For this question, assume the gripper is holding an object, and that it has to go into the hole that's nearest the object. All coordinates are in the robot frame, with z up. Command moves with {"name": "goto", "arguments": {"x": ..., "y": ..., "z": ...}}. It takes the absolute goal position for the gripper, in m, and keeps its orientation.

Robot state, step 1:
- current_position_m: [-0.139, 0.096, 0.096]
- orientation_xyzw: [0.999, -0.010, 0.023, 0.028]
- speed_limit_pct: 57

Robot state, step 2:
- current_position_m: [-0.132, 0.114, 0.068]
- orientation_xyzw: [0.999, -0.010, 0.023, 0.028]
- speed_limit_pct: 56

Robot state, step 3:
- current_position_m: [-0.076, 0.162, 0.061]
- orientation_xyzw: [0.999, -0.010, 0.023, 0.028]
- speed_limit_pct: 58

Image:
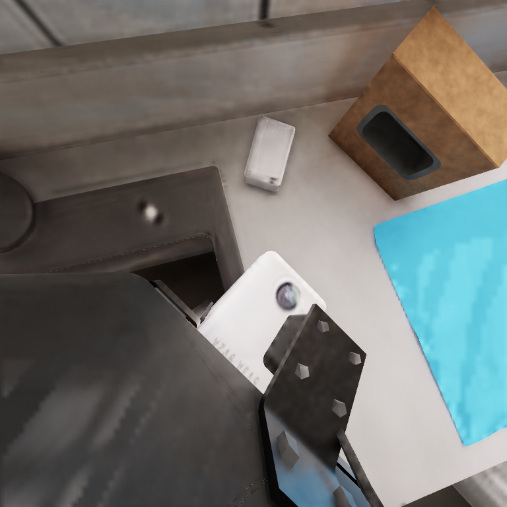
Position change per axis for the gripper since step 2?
[0.056, 0.048, -0.007]
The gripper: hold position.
{"name": "goto", "arguments": {"x": -0.076, "y": 0.162, "z": 0.061}}
